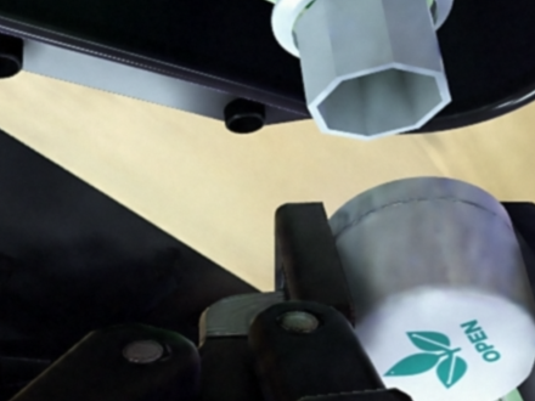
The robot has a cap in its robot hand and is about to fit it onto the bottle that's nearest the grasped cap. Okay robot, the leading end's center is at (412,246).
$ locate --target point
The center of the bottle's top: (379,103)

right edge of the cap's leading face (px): (512,228)
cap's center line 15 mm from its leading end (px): (429,324)
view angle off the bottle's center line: 59 deg
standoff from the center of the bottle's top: 28 mm
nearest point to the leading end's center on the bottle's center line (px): (409,259)
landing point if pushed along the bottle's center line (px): (381,87)
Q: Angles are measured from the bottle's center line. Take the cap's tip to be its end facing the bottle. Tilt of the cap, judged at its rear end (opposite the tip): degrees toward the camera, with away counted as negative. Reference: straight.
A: 19°
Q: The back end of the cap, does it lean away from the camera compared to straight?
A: No
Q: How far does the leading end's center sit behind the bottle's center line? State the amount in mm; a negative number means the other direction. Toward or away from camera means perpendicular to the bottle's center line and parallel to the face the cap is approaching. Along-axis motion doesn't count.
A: -5
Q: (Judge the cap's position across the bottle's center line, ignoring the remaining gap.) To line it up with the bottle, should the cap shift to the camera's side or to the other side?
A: the other side
